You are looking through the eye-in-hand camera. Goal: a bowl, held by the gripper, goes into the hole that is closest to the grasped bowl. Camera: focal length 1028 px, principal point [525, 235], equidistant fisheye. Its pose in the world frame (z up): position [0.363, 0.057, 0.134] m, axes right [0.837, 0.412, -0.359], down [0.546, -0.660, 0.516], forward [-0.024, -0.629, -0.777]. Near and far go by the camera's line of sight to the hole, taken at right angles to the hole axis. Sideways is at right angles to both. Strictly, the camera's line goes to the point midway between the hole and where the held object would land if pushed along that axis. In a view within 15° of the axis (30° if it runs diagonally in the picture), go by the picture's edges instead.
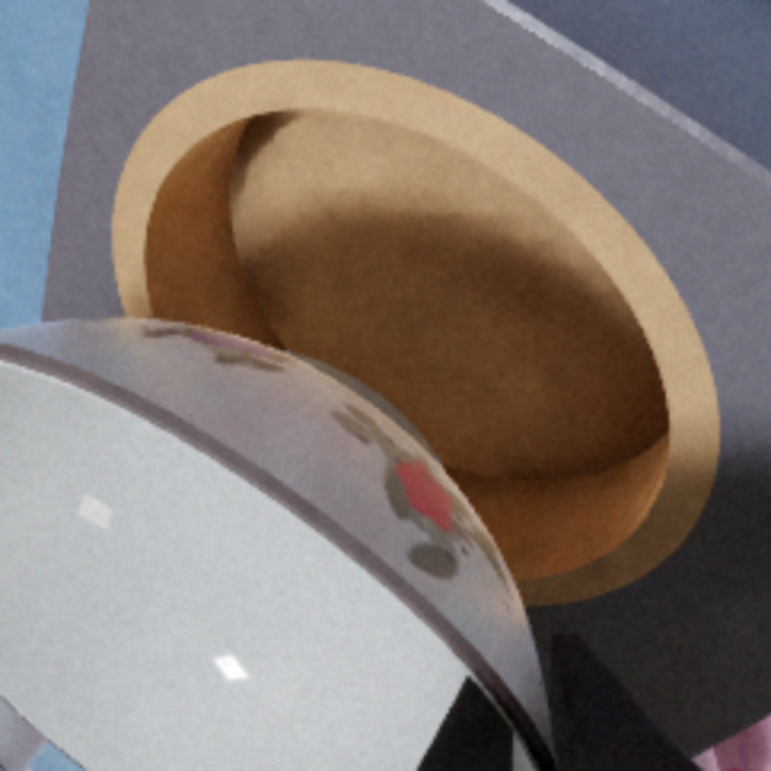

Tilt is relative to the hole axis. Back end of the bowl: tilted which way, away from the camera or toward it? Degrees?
Toward the camera, 3°

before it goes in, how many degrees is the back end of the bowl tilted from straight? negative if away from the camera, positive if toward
+3°

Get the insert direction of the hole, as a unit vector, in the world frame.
[0.00, 0.00, -1.00]

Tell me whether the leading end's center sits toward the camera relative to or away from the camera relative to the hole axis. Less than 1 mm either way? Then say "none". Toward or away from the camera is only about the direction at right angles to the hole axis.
Away

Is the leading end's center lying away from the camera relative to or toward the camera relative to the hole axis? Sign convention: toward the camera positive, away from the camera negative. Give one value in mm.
-7.1

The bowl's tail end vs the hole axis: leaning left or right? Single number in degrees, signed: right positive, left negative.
0

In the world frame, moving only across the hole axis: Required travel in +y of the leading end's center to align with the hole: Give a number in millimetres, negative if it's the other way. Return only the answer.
7.2

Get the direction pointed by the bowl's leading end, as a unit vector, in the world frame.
[-0.01, -0.06, -1.00]
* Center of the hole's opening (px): [381, 379]
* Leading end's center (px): [315, 474]
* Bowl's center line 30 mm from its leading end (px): [193, 644]
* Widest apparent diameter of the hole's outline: 587 px
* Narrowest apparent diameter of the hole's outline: 387 px
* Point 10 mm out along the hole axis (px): [345, 427]
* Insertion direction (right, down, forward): [0.36, -0.52, 0.78]
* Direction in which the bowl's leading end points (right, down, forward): [0.32, -0.48, 0.81]
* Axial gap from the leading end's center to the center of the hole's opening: 13.7 mm
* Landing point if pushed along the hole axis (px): [364, 408]
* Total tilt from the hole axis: 3°
